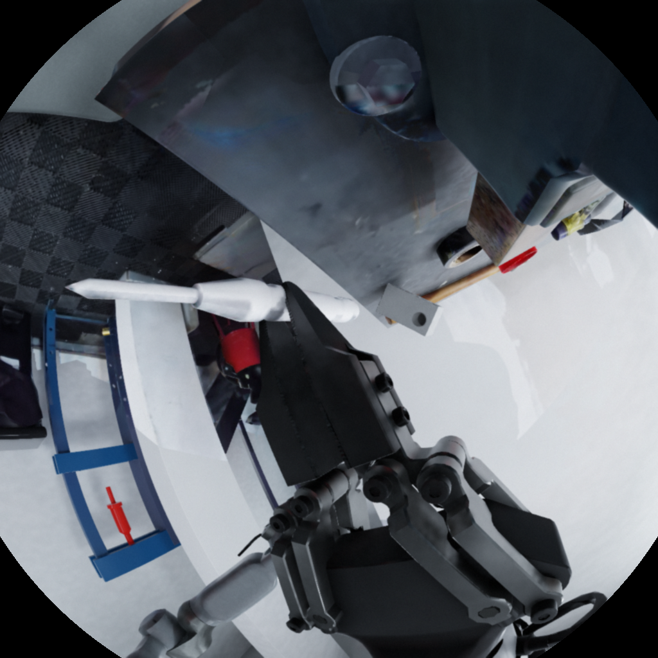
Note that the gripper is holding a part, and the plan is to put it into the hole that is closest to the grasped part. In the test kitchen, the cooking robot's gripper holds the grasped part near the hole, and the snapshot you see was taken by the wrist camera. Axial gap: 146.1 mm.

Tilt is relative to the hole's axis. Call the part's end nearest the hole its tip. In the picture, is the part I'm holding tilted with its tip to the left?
Yes
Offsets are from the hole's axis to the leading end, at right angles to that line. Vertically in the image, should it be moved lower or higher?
Lower
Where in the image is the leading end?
(351, 311)
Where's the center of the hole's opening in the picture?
(418, 319)
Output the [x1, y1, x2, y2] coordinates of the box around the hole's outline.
[411, 312, 426, 326]
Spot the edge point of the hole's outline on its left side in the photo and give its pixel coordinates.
(411, 319)
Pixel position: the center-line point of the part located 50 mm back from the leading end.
(300, 305)
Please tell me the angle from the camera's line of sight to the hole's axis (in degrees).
14°
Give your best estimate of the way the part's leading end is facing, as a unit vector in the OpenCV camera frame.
[0.46, -0.02, 0.89]
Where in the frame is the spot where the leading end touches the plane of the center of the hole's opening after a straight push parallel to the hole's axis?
(418, 314)
